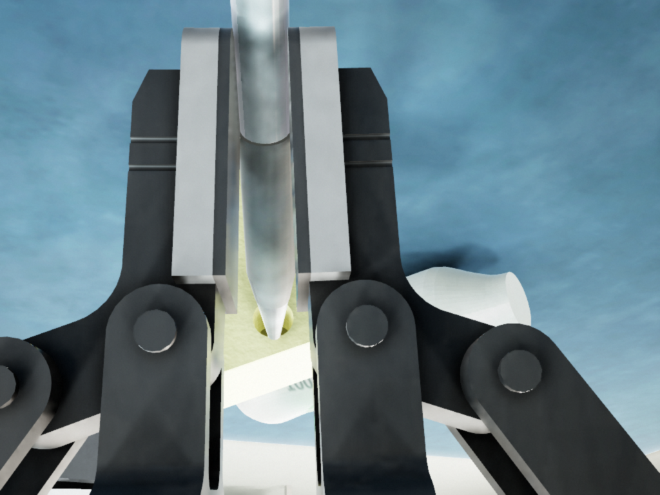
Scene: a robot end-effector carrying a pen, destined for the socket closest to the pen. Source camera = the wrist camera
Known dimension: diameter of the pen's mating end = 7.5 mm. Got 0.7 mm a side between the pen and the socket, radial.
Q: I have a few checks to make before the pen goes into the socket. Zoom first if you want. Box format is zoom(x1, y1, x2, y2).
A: zoom(200, 250, 370, 420)
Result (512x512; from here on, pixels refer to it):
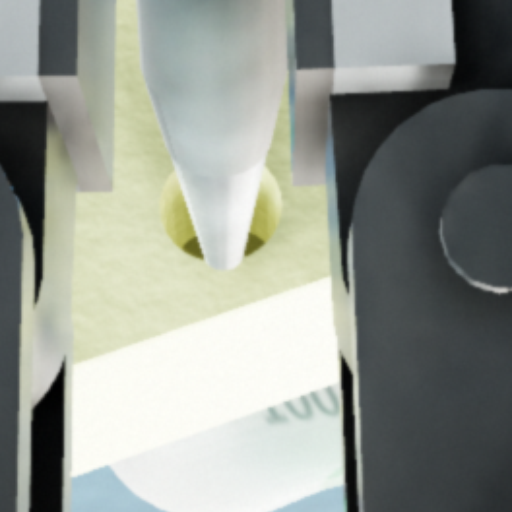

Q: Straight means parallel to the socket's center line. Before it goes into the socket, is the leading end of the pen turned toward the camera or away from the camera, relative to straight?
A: toward

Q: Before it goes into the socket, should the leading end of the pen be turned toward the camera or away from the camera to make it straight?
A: away

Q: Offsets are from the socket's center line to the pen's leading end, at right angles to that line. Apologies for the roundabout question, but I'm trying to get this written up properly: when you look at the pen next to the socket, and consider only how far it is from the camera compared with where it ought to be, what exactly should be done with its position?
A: Move it farther from the camera

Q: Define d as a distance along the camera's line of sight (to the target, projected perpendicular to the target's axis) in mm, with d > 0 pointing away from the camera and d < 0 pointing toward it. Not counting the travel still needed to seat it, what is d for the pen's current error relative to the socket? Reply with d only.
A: -4.3

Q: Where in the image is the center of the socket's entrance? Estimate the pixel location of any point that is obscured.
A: (220, 205)

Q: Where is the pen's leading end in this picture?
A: (223, 254)

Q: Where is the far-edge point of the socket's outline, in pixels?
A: (217, 149)

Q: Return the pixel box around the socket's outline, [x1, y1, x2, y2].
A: [159, 149, 282, 262]

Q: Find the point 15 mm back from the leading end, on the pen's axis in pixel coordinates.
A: (217, 117)

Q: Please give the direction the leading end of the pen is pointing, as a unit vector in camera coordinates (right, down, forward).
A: [-0.03, 0.70, 0.72]

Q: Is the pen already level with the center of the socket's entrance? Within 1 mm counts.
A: yes

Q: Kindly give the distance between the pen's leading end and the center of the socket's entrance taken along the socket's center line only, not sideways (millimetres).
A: 0.9

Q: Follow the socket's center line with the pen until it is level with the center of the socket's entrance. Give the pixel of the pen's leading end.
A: (224, 259)

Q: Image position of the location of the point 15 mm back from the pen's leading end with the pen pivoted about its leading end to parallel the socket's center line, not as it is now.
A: (218, 165)
